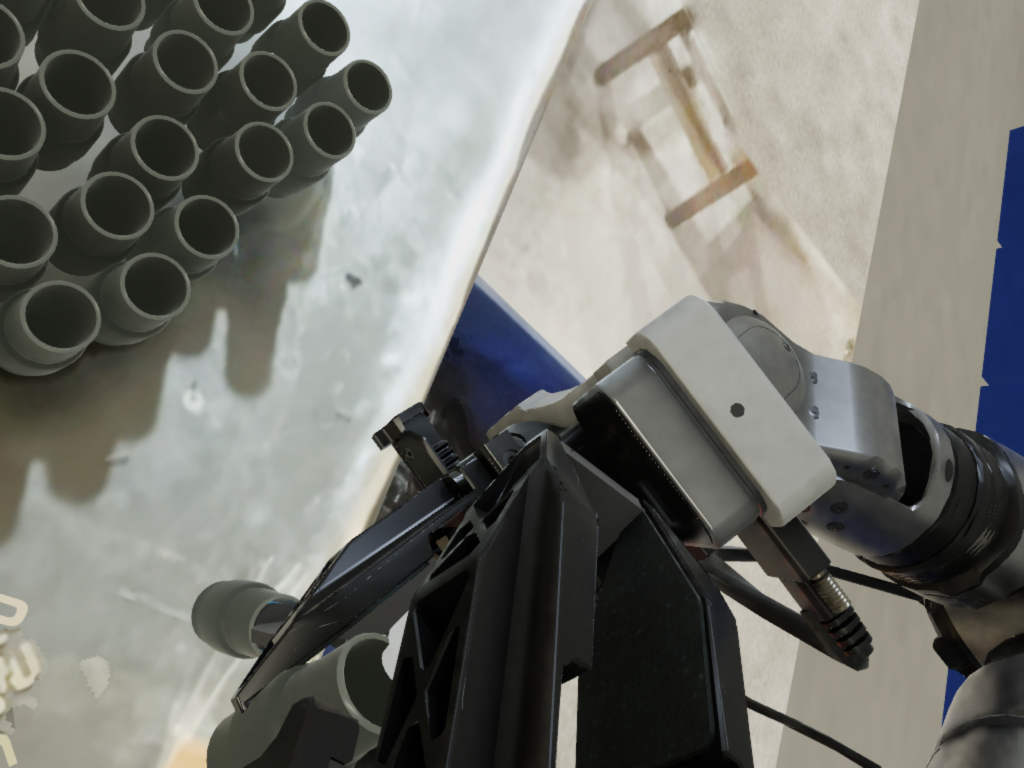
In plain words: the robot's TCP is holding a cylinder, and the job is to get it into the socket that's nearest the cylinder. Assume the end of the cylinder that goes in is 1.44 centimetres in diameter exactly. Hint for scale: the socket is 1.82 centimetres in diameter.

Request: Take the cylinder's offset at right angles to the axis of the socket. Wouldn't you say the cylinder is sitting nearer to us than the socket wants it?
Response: No
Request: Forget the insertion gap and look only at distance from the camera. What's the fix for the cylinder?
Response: Move it toward the camera.
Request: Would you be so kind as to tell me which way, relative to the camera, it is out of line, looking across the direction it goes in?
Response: Away from the camera
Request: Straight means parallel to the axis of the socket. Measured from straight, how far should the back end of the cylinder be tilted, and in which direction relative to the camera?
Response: 12°, toward the camera
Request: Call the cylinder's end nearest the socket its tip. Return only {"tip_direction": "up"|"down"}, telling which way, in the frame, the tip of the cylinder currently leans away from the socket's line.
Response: {"tip_direction": "down"}
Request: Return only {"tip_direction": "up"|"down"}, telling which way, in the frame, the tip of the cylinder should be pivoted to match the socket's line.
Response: {"tip_direction": "up"}
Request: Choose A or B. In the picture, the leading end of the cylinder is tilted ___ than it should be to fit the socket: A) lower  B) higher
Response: A
